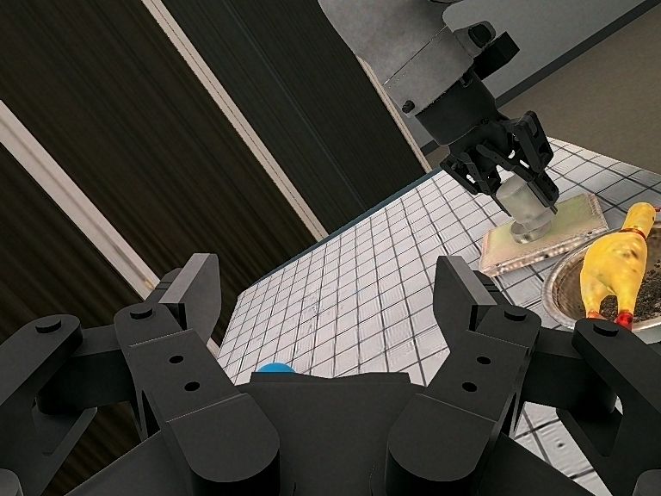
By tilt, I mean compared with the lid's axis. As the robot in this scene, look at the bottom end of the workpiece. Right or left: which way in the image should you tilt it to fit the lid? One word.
left
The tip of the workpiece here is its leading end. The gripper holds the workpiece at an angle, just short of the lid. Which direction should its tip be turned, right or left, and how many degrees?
Left, 10 degrees
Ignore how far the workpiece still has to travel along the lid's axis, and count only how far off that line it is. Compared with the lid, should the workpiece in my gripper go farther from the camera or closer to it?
It should go farther from the camera.
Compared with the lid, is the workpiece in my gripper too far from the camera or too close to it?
It's too close to the camera.
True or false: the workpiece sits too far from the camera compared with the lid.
False
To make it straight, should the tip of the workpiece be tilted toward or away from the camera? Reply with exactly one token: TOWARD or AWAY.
AWAY
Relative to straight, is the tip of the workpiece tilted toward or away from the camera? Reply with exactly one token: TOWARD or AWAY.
TOWARD
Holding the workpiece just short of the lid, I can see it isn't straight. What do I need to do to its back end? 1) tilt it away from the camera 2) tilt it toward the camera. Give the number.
2
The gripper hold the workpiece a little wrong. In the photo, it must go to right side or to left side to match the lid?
Left side
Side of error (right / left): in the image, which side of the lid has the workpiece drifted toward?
Right
